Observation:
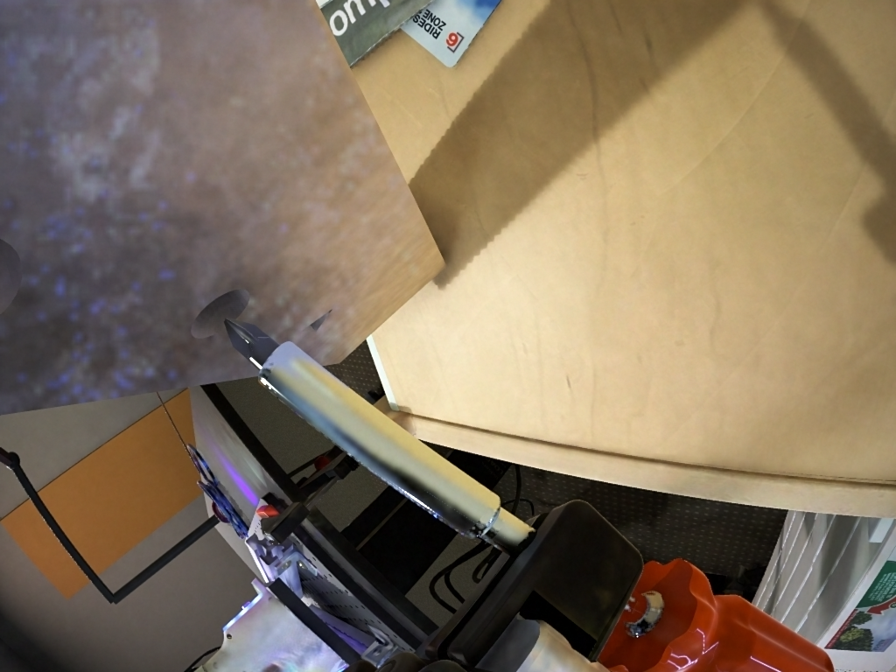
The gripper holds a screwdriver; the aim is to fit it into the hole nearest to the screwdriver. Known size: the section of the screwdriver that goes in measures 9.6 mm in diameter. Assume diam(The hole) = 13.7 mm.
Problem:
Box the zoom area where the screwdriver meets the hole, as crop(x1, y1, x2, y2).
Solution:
crop(140, 250, 350, 460)
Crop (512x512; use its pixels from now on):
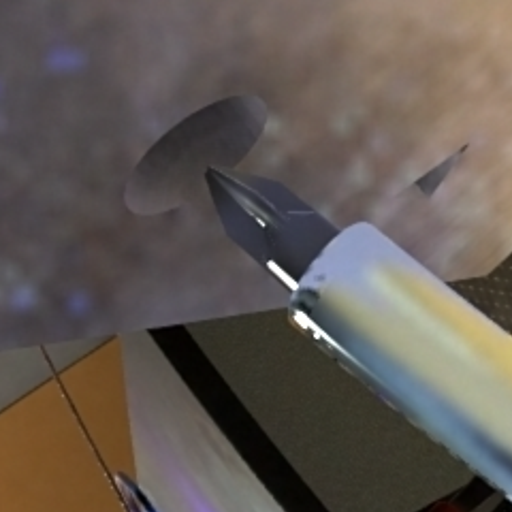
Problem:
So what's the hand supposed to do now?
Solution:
Swing the screwdriver's rear end 12° to the left, pivoting on its leading end. Then guide it straight in.
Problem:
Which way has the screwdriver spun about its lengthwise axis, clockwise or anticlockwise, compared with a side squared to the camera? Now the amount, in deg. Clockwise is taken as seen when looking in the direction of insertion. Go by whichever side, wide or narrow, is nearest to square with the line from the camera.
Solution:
anticlockwise, 30°
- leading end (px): (209, 169)
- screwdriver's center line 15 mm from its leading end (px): (350, 290)
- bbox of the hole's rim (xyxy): [124, 95, 267, 215]
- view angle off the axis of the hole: 66°
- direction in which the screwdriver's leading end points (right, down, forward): [-0.80, -0.60, 0.00]
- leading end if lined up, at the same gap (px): (208, 172)
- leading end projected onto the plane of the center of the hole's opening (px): (198, 153)
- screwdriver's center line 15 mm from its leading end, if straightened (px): (320, 320)
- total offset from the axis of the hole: 0.3 mm
